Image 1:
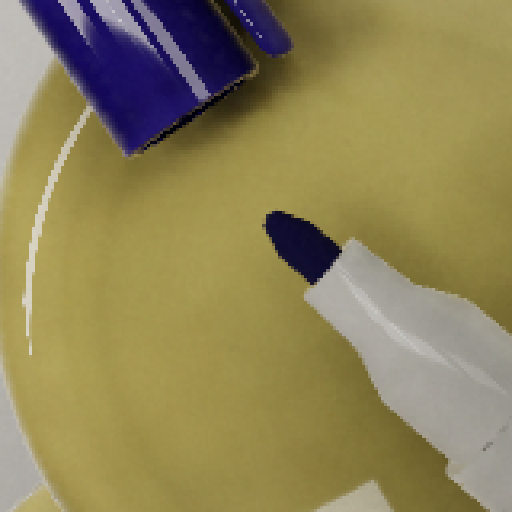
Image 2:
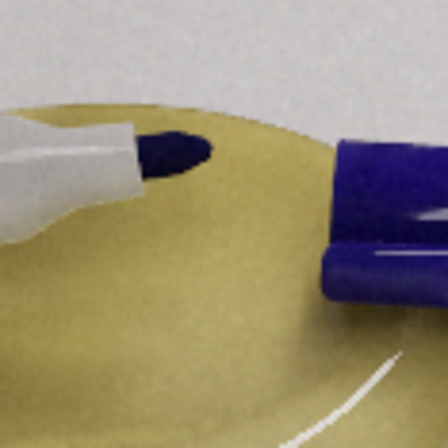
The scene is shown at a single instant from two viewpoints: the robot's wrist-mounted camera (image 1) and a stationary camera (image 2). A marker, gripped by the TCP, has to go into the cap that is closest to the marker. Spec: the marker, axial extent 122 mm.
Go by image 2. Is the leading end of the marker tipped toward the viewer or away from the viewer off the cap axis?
away
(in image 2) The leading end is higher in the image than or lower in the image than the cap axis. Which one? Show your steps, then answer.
Leading end at [214, 147], cap at [334, 215]
Gap along the axis ≈ 11.8 mm
Pushed straight in, it lands at [333, 153]
Its miss has a component of 61.9 px toward the top of the picture
Scale that way ≈ 10.04 px/mm
Offset = 61.9 / 10.04 = 6.2 mm
Final answer: higher
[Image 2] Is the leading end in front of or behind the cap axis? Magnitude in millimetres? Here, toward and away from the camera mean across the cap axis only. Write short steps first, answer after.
Image 2: leading end at [214, 147], cap at [334, 215]
Image 1: leading end at [265, 214], cap at [194, 114]
Let g be the gap along the axis, d the offset away from image 2's camera, and s the offset downward in image 2
s ≈ -6.2 mm
In image 2 it looks 12.2 mm out along the axis: 1.0 g - 0.05 d = 12.2
In image 1 it looks 0.1 mm across the axis (right is positive): -0.65 d + 0.76 s = 0.1
Solving: g = 11.8 mm, d = -7.4 mm
Final answer: in front, 7.4 mm
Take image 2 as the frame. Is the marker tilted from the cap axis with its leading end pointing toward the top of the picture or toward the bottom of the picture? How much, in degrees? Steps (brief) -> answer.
Leading end at [214, 147]
20 mm back along its center line: [11, 177]
If it were straight, that would be at [16, 136]
The difference has a component of 41.1 px toward the bottom of the picture
At about 10.2 px/mm, that's 41.1 / 10.2 = 4.0 mm
Its rear end leans asin(4.0 / 20) = 12° that way, so its leading end points toward the top of the picture
Final answer: up, 12°
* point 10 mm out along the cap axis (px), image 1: [253, 198]
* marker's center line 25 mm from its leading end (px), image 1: [470, 388]
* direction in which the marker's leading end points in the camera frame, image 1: [-0.76, -0.65, -0.06]
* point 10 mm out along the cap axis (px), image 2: [238, 210]
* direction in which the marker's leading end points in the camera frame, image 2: [0.99, -0.15, 0.06]
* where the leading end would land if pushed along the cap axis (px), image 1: [192, 109]
